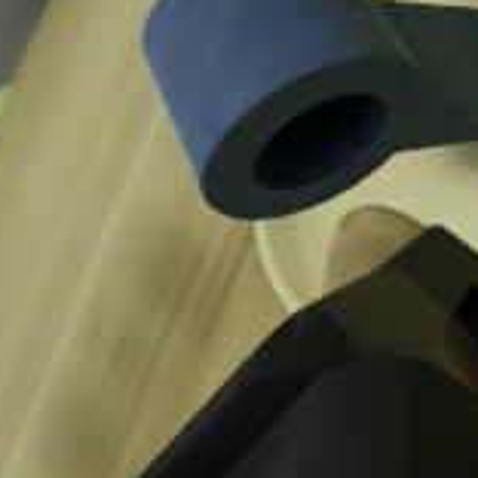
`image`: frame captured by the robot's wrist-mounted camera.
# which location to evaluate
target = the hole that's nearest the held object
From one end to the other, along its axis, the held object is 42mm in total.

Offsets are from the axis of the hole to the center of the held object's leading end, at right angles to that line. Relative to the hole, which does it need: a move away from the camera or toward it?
away
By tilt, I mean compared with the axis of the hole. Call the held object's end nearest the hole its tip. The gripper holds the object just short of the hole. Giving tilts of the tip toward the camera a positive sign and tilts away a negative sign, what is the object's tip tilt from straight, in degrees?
+4°
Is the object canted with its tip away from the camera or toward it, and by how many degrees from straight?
Tip toward the camera, 4°
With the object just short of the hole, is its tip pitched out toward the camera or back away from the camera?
Out toward the camera
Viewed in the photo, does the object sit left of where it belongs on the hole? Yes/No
Yes
